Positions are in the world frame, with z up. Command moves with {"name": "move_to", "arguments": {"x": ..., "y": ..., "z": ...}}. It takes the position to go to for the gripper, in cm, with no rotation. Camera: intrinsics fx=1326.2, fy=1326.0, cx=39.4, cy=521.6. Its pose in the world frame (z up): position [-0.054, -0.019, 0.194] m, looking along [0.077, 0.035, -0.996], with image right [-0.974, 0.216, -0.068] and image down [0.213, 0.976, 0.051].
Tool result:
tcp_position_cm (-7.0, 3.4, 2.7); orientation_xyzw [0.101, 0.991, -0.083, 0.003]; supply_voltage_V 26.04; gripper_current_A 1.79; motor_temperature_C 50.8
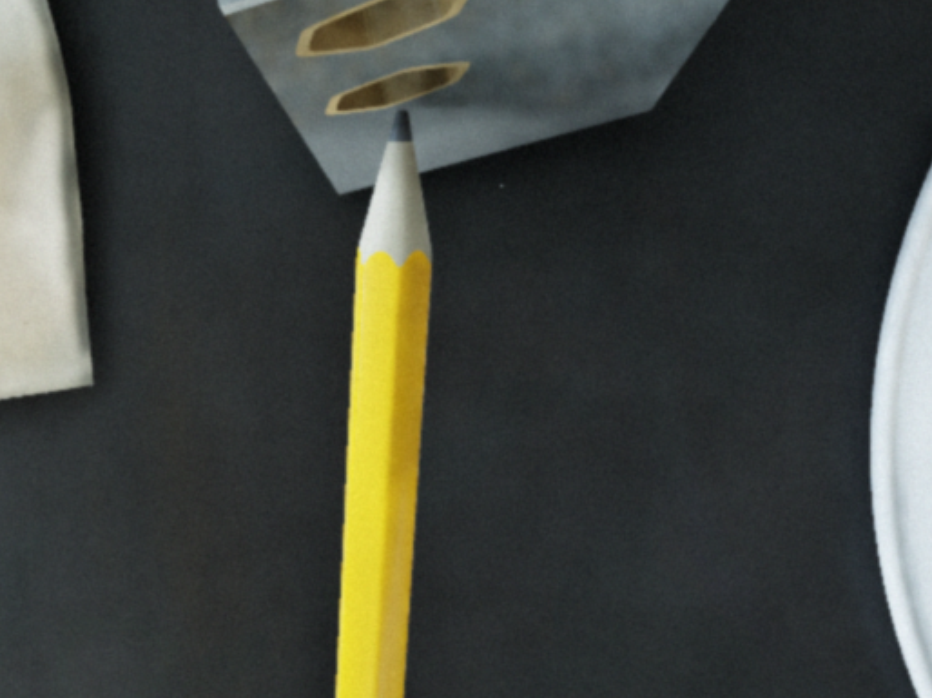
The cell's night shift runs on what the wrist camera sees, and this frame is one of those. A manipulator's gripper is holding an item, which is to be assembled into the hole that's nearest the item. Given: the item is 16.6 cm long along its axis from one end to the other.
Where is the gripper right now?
(-7.0, 3.4, 2.7)

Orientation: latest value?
[0.101, 0.991, -0.083, 0.003]
